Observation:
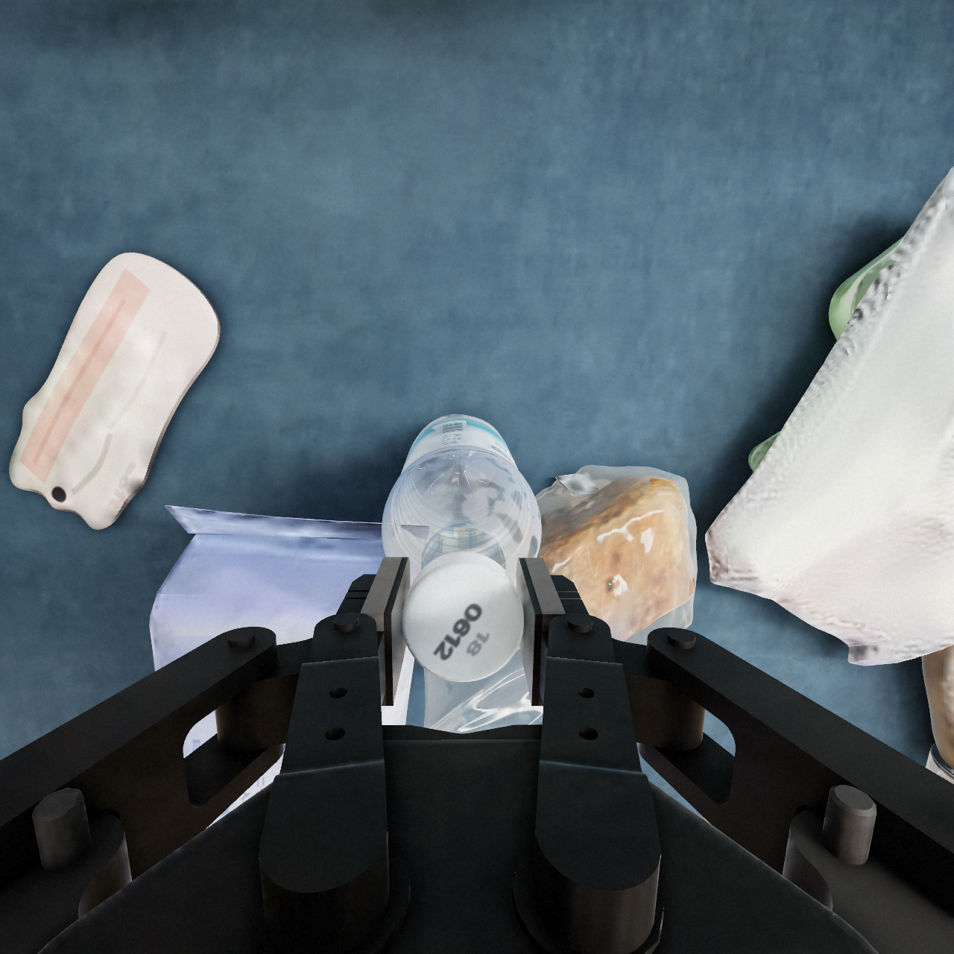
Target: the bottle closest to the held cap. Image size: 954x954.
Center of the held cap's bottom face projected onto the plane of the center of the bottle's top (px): (462, 596)
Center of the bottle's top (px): (464, 585)
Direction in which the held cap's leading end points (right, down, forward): [-0.03, -0.05, 1.00]
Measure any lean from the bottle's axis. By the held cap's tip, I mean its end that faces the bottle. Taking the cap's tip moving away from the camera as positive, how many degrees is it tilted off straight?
12°
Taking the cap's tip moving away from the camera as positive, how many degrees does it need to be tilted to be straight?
-12°
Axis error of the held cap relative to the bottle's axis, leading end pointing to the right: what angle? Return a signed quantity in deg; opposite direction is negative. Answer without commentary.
0
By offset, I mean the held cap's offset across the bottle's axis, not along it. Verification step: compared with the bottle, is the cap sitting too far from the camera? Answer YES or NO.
YES
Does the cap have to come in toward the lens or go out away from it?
in
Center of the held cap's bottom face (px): (463, 605)
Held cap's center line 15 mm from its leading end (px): (463, 622)
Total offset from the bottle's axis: 3 mm
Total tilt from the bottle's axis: 12 degrees
